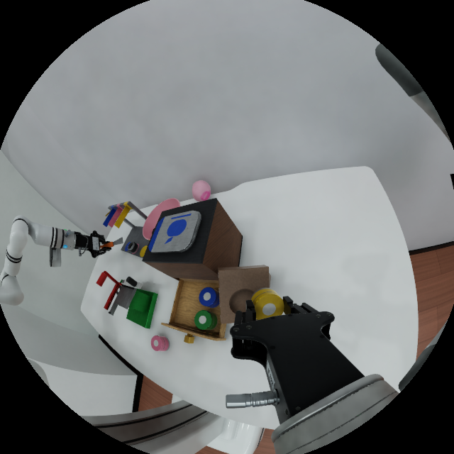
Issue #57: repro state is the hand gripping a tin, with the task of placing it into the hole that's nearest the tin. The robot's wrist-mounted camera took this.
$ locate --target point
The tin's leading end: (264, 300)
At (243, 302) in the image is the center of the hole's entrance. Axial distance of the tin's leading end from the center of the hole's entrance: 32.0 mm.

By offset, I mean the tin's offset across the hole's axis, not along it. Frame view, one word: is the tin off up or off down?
up
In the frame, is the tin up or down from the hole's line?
It's up from the line in the frame.
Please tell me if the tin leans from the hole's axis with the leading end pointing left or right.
right
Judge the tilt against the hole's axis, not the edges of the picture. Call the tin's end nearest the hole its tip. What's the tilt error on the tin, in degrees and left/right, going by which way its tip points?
5° right
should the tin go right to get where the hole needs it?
no
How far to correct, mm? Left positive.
21 mm
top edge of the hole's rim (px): (244, 288)
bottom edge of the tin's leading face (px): (263, 313)
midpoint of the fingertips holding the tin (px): (267, 305)
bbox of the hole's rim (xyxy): [229, 289, 258, 315]
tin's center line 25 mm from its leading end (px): (268, 308)
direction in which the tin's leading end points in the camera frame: [0.01, 0.05, 1.00]
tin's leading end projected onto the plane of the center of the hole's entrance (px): (258, 294)
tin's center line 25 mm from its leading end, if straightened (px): (270, 307)
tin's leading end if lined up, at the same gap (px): (248, 310)
